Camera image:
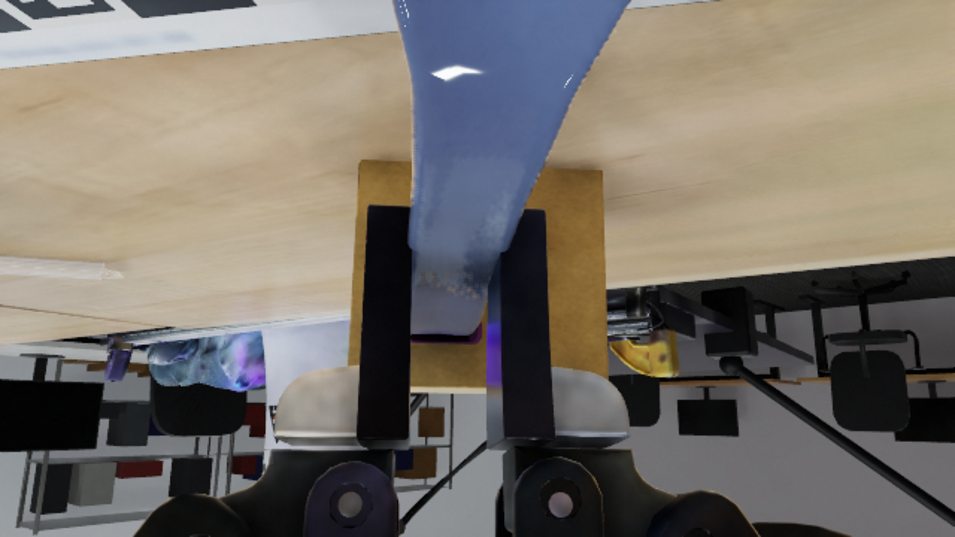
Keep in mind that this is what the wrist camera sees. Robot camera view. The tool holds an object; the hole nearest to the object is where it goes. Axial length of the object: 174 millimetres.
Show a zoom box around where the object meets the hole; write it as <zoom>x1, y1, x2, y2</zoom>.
<zoom>310, 210, 490, 390</zoom>
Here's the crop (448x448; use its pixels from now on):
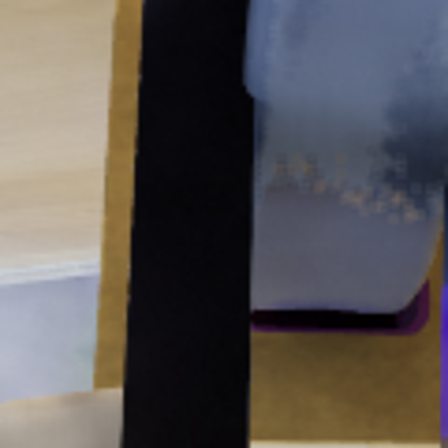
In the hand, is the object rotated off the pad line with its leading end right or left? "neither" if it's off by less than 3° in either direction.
neither
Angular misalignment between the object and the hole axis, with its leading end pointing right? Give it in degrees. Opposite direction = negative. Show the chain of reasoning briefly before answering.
Leading end at [320, 298]
50 mm back along its center line: [349, 152]
If it were straight, that would be at [338, 215]
The difference has a component of 10.2 px right
At about 13.43 px/mm, that's 10.2 / 13.43 = 0.8 mm
Its tail end leans asin(0.8 / 50) = 1° that way, so its leading end points left
Answer: -1
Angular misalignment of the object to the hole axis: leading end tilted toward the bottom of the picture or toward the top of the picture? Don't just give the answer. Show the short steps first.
Leading end at [320, 298]
50 mm back along its center line: [349, 152]
If it were straight, that would be at [338, 215]
The difference has a component of 63.1 px toward the top of the picture
At about 13.18 px/mm, that's 63.1 / 13.18 = 4.8 mm
Its tail end leans asin(4.8 / 50) = 6° that way, so its leading end points toward the bottom of the picture
Answer: down
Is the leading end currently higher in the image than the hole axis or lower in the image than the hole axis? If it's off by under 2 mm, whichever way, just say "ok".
lower
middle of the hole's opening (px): [305, 276]
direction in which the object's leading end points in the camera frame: [-0.10, 0.31, 0.95]
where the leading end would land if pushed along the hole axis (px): [320, 300]
